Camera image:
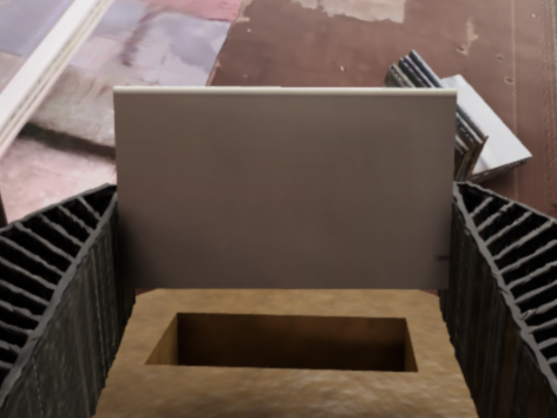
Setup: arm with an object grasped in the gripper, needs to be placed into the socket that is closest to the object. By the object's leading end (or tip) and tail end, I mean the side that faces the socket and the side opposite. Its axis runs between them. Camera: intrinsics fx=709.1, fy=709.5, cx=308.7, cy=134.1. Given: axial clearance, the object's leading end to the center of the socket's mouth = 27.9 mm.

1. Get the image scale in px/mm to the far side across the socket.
1.7
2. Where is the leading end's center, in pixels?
[286, 260]
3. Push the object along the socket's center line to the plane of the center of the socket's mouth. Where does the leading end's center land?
[286, 395]
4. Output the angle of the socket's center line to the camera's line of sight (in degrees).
67°
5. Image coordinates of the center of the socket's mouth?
[285, 339]
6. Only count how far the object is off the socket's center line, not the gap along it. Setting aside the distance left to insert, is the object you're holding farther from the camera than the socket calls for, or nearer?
Nearer
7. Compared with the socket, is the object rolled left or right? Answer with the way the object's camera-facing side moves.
Right
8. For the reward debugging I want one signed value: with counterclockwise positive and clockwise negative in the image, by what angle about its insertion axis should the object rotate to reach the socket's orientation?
-4°
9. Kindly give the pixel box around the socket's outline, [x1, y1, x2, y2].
[143, 312, 418, 372]
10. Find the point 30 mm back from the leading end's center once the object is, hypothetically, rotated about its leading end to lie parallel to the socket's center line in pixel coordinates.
[287, 107]
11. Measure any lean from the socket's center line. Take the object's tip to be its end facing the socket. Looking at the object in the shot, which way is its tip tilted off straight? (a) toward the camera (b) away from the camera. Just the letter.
b
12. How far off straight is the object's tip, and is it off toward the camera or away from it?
4°, away from the camera
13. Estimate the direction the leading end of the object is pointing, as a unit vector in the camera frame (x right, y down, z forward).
[-0.01, 0.98, 0.18]
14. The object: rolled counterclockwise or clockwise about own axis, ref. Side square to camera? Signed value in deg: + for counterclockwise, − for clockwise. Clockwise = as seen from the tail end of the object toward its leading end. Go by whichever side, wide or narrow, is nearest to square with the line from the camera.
-1
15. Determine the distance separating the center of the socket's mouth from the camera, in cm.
17.7 cm
